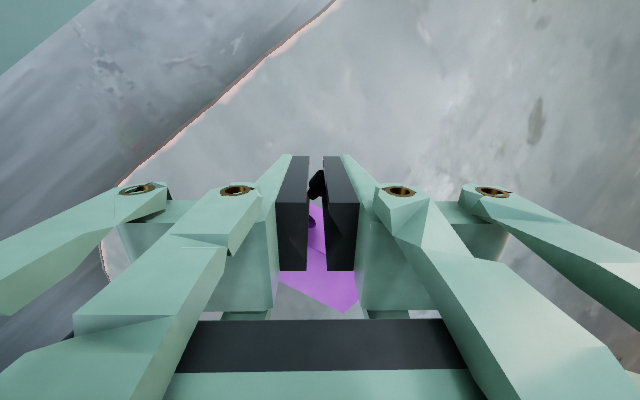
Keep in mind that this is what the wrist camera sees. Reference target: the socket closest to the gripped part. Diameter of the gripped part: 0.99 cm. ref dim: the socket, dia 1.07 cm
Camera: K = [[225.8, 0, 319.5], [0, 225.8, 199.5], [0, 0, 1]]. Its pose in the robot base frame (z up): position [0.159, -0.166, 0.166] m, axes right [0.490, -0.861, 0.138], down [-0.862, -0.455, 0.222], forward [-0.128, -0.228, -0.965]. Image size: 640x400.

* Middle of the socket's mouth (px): [306, 220]
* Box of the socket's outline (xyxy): [296, 212, 316, 228]
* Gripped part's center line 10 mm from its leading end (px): [321, 183]
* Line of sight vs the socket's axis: 57 degrees
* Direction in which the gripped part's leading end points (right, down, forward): [-0.49, 0.50, 0.71]
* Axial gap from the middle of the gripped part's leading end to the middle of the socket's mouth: 12.6 mm
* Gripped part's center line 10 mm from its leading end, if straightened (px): [321, 179]
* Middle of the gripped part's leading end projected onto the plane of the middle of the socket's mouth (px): [298, 214]
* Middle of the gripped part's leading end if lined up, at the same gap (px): [319, 201]

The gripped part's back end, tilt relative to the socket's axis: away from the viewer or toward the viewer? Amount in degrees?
Toward, 19 degrees

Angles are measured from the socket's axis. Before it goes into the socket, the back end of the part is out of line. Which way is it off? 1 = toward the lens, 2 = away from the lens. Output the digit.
1

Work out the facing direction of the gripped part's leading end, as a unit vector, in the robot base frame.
[-0.76, 0.04, -0.64]

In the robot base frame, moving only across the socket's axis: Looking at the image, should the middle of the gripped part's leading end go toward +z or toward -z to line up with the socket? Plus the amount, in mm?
+z, 1.0 mm

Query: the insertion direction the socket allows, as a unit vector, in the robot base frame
[-0.94, 0.00, -0.35]
